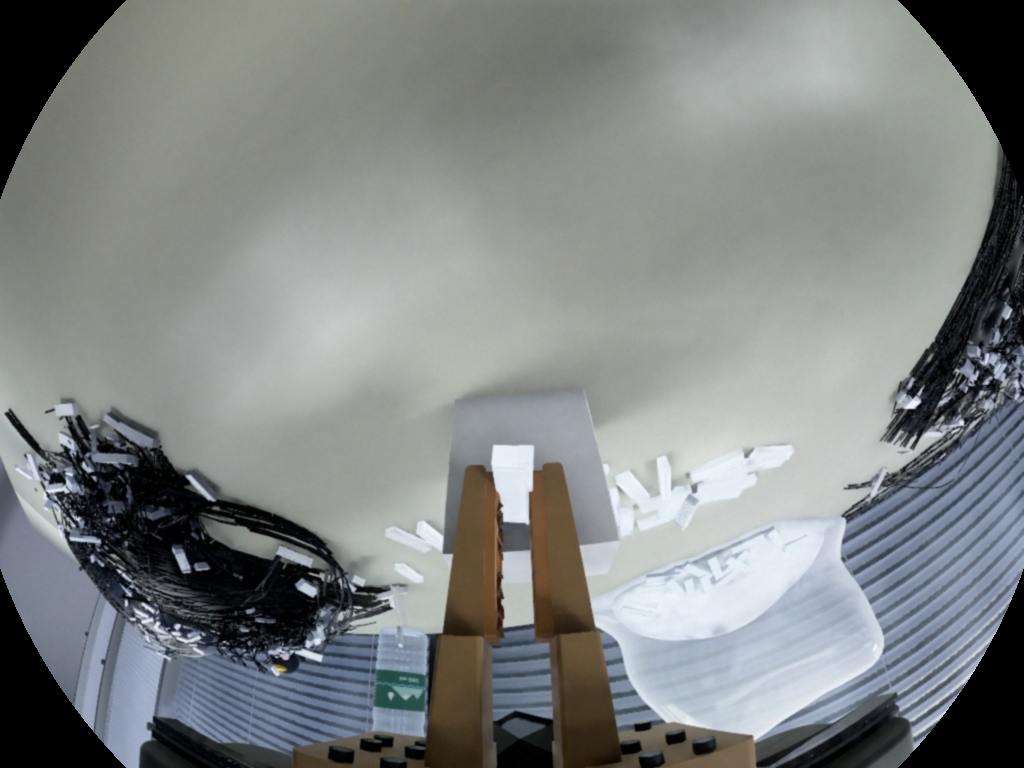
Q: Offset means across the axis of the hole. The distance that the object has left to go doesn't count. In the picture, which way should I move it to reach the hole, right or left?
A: left
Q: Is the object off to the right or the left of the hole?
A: It's off to the right.
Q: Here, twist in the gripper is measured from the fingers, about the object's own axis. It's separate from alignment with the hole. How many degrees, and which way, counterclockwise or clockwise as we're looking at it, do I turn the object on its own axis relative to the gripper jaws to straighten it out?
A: 5 degrees counterclockwise
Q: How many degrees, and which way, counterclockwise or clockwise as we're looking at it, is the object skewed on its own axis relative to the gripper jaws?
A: 5 degrees clockwise
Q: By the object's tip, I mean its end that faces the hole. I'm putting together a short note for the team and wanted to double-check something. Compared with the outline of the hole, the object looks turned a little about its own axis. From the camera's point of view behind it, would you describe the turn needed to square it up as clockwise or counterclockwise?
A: Counterclockwise
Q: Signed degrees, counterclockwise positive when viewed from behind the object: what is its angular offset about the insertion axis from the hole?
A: -7
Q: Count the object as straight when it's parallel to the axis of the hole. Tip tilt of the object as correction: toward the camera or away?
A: As correction, the tip should be tilted 8° toward the camera.
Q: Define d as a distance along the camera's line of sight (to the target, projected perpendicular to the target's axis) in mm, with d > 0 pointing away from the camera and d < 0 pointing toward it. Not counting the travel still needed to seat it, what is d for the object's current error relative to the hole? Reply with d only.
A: -3
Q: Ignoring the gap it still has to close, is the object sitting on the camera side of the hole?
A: Yes
